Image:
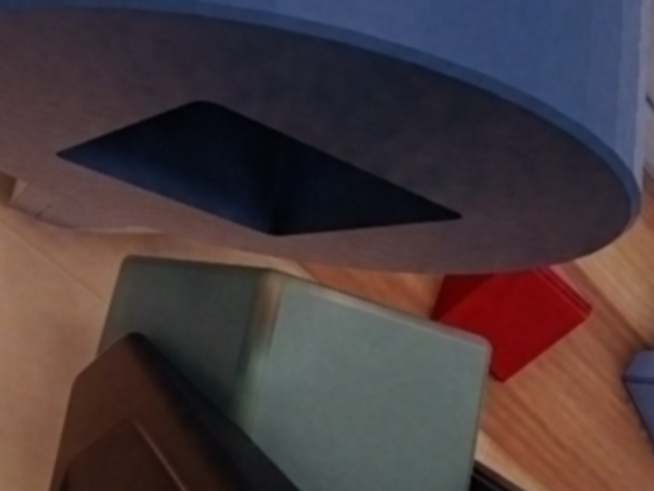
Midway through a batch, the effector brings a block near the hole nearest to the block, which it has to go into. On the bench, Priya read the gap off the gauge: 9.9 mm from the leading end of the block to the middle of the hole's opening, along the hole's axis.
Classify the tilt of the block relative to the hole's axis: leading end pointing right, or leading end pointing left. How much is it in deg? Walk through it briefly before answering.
Leading end at (298, 292)
10 mm back along its center line: (276, 385)
If it were straight, that would be at (281, 386)
The difference has a component of 4.2 px left
At about 9.61 px/mm, that's 4.2 / 9.61 = 0.4 mm
Its rear end leans asin(0.4 / 10) = 2° that way, so its leading end points right
=> 2° right
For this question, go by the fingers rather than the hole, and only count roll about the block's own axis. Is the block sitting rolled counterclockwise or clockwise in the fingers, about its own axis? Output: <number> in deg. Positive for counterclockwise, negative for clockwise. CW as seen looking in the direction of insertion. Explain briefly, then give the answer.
Across its leading end, its midline runs from (183, 255) to (395, 323)
Square in the fingers, that would run from (181, 255) to (396, 324)
So it's rolled about 1° clockwise
=> -1
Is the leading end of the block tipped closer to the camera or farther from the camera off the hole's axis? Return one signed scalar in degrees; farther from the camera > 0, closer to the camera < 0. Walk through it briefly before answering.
If it were straight, the block would be seen about 81° from end-on
It's seen about 85° from end-on
Its rear end leans 85 - 81 = 4° farther from the camera, so its leading end points closer to the camera
=> -4
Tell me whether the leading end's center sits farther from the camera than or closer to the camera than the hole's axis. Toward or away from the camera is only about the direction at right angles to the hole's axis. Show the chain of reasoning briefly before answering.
Leading end at (298, 292), hole at (246, 184)
Gap along the axis ≈ 9.9 mm
Pushed straight in, it lands at (313, 205)
Its miss has a component of 7.9 px farther from the camera
Scale that way ≈ 2.45 px/mm
Offset = 7.9 / 2.45 = 3.2 mm
=> Farther
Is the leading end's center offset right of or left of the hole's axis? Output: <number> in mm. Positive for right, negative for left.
7.7
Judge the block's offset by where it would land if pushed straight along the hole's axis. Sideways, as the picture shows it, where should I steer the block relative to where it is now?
Further left
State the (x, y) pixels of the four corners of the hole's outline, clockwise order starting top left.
(51, 154), (201, 96), (469, 218), (273, 237)
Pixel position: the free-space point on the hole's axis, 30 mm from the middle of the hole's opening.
(186, 474)
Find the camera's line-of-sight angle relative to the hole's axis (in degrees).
74
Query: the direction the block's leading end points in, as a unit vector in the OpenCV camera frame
[0.25, -0.94, 0.23]
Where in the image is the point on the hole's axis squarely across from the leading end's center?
(228, 273)
